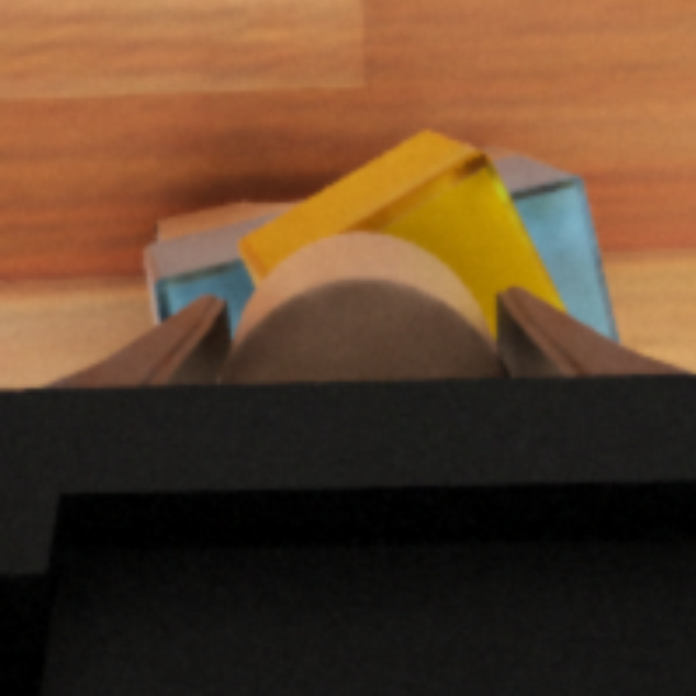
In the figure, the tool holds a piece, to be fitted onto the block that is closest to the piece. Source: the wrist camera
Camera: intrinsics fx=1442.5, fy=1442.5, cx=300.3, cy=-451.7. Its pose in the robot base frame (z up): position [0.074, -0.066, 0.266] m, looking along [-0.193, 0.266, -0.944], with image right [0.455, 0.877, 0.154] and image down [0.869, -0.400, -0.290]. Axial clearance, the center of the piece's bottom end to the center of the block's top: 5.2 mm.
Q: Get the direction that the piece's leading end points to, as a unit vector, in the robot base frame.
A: [0.10, 0.16, -0.98]
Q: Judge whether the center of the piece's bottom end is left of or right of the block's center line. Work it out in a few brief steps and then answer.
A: Leading end at (363, 379), block at (437, 338)
Gap along the axis ≈ 5.2 mm
Pushed straight on, it lands at (354, 367)
Its miss has a component of 84.3 px left
Scale that way ≈ 8.75 px/mm
Offset = 84.3 / 8.75 = 9.6 mm
Final answer: Left
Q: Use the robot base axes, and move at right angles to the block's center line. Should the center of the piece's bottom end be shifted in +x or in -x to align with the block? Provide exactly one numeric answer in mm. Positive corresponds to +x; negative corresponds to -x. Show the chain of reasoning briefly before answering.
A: Move right ≈ 9.6 mm, along [0.46, 0.89, 0.00]
Move down in the image ≈ -2.6 mm, along [0.89, -0.46, 0.00]
x: 9.6 × 0.46 + -2.6 × 0.89 = 2.1 mm
Final answer: 2.1
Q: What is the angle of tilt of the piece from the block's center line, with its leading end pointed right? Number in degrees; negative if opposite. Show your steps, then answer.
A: Leading end at (363, 379)
10 mm back along its center line: (363, 402)
If it were straight, that would be at (382, 404)
The difference has a component of 18.5 px left
At about 9.7 px/mm, that's 18.5 / 9.7 = 1.9 mm
Its back end leans asin(1.9 / 10) = 11° that way, so its leading end points right
Final answer: 11
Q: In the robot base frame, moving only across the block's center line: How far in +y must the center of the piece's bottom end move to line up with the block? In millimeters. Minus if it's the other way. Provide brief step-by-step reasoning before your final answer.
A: Move right ≈ 9.6 mm, along [0.46, 0.89, 0.00]
Move down in the image ≈ -2.6 mm, along [0.89, -0.46, 0.00]
y: 9.6 × 0.89 + -2.6 × -0.46 = 9.7 mm
Final answer: 9.7
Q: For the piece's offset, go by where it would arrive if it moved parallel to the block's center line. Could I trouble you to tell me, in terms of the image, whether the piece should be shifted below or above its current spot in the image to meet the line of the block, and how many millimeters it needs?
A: Above, 2.6 mm
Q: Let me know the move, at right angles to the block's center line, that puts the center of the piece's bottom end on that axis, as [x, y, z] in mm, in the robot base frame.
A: [2.2, 9.7, 0.0]
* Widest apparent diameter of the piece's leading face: 305 px
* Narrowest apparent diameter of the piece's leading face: 269 px
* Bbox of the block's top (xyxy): [262, 147, 611, 545]
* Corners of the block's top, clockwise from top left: (262, 283), (487, 147), (611, 392), (383, 545)
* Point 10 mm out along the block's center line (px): (460, 359)
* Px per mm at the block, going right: 8.7
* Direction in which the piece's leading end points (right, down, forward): [0.04, 0.31, 0.95]
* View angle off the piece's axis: 12 degrees
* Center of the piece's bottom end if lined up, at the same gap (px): (449, 349)
